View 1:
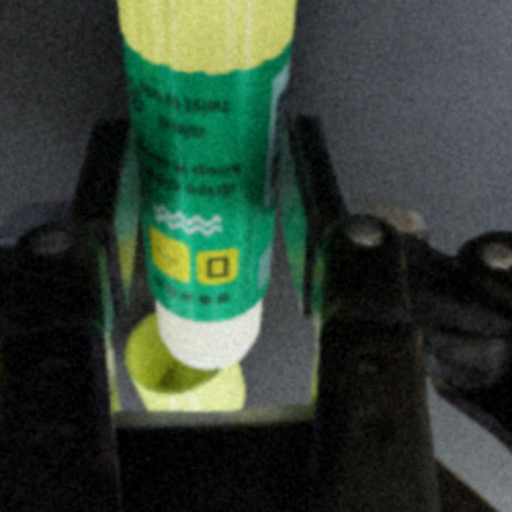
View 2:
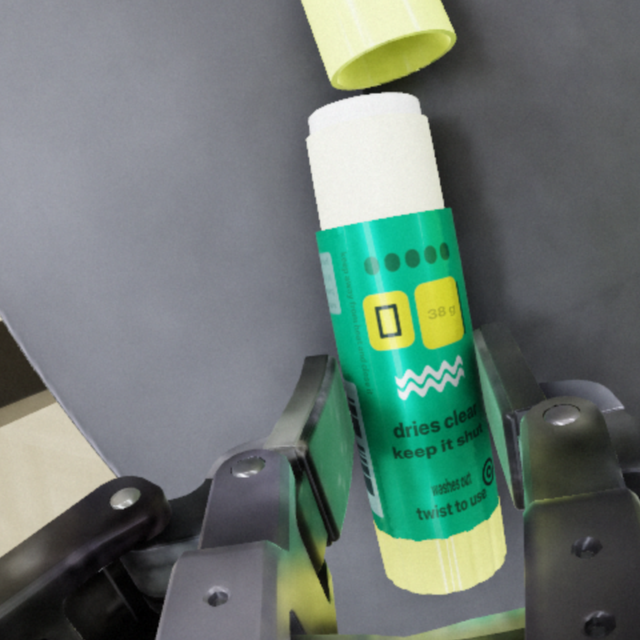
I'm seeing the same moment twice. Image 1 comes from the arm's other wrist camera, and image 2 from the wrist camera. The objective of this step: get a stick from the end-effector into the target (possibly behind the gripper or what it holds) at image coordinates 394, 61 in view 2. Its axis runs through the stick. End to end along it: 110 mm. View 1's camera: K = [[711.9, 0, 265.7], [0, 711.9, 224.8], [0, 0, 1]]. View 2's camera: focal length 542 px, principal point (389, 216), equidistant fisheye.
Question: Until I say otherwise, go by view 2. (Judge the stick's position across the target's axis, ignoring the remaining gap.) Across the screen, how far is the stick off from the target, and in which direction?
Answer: 10.4 mm to the left
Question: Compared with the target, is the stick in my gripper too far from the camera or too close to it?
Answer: It's too close to the camera.
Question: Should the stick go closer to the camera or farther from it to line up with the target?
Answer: Farther
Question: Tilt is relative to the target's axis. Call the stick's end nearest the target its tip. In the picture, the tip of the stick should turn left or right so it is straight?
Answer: left
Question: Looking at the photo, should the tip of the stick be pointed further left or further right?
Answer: It should be pointed further left.
